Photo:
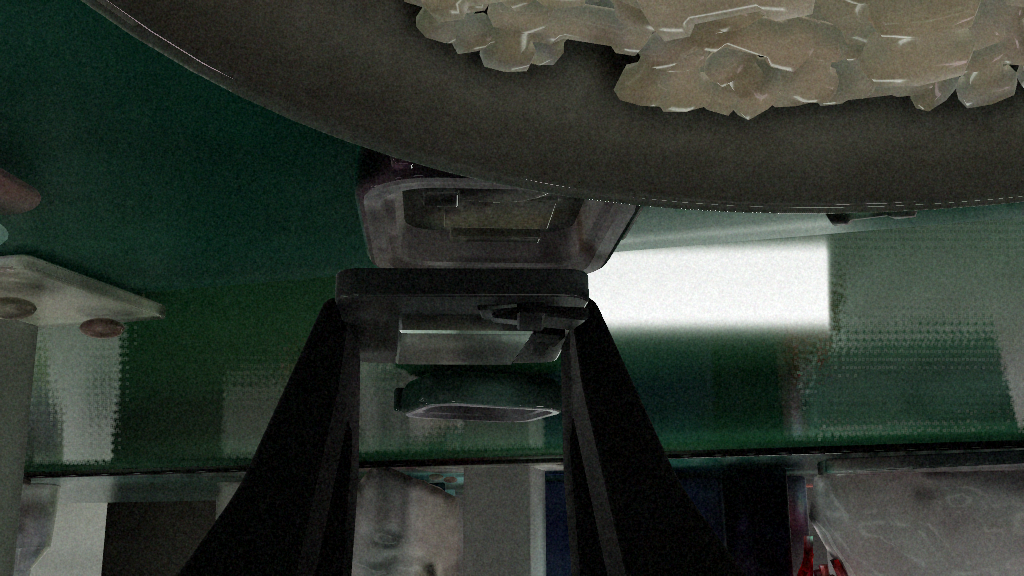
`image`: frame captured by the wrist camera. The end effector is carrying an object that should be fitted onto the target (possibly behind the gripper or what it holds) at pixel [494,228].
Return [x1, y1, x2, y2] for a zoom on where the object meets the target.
[220, 36, 760, 576]
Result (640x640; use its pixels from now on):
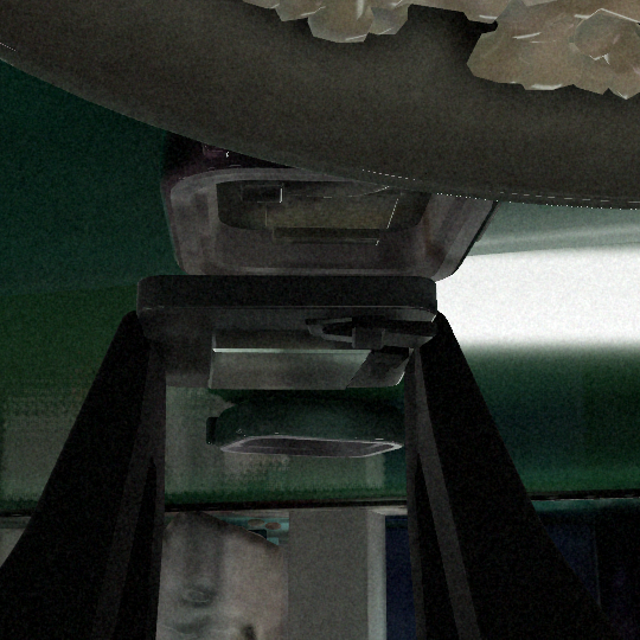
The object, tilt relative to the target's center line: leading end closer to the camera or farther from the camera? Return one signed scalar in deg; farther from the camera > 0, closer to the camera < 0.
1.2
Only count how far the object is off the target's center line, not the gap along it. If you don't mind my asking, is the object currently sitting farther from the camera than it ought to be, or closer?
closer
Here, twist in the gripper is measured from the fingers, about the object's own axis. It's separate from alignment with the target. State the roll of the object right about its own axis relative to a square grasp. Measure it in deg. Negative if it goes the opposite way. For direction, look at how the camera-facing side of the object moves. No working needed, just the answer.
1.4
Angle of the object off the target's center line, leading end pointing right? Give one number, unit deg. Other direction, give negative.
-0.6
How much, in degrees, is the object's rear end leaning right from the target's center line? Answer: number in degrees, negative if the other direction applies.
0.6
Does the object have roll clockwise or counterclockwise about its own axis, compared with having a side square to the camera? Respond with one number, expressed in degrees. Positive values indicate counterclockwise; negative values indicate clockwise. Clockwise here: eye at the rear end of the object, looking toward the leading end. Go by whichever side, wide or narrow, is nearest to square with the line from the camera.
-1.2
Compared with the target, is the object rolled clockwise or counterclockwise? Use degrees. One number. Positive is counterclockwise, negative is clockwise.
0.5
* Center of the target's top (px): [325, 227]
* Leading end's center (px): [284, 324]
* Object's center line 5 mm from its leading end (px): [284, 368]
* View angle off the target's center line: 72.4°
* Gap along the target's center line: 12 mm
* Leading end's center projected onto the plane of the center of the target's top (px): [285, 223]
